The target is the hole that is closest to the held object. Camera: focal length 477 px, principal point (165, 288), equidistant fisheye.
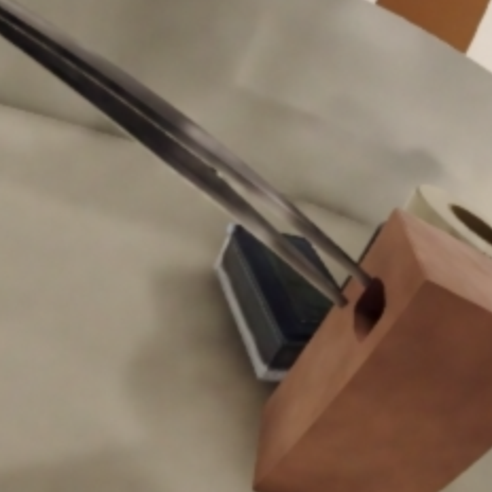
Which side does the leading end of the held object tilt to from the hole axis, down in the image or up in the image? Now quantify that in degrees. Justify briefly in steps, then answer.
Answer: Leading end at (357, 294)
50 mm back along its center line: (123, 99)
If it were straight, that would be at (77, 180)
The difference has a component of 91.8 px up in the image
At about 6.11 px/mm, that's 91.8 / 6.11 = 15.0 mm
Its tail end leans asin(15.0 / 50) = 17° that way, so its leading end points down in the image
Final answer: 17 degrees down
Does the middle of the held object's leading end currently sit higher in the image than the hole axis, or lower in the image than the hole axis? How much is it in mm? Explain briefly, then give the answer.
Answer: Leading end at (357, 294), hole at (368, 308)
Gap along the axis ≈ 2.5 mm
Pushed straight in, it lands at (369, 300)
Its miss has a component of 8.1 px up in the image
Scale that way ≈ 5.95 px/mm
Offset = 8.1 / 5.95 = 1.4 mm
Final answer: 1.4 mm higher
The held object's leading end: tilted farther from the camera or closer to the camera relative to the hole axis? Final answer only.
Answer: Farther
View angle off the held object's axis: 68 degrees
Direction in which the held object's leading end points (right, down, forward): [0.78, 0.63, 0.06]
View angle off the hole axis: 67 degrees
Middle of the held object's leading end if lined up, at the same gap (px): (356, 303)
